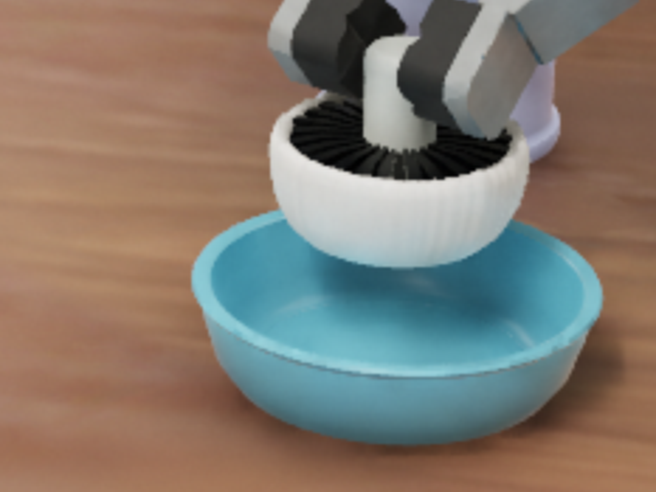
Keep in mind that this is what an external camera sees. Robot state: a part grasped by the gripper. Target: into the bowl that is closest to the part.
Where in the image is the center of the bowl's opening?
[397, 280]
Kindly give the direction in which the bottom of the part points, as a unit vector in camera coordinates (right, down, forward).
[-0.02, 0.90, 0.44]
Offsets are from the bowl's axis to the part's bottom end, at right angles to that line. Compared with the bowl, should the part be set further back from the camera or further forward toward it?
Further forward
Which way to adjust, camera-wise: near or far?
Near.
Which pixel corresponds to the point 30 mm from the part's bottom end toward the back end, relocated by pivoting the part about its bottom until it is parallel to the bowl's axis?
[403, 75]
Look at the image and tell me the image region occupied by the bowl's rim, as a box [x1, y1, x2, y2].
[209, 204, 585, 362]
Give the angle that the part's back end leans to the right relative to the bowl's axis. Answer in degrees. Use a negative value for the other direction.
0
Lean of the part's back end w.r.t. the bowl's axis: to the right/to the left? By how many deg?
0°
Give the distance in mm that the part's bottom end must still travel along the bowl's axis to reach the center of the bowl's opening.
5.5 mm
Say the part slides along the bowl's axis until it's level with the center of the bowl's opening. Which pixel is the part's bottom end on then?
[392, 258]
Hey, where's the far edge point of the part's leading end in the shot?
[396, 191]
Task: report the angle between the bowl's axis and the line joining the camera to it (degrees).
65°
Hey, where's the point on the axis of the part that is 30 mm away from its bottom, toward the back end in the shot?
[402, 75]
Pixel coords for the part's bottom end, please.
[394, 231]
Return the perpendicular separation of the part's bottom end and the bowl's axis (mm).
9.0 mm
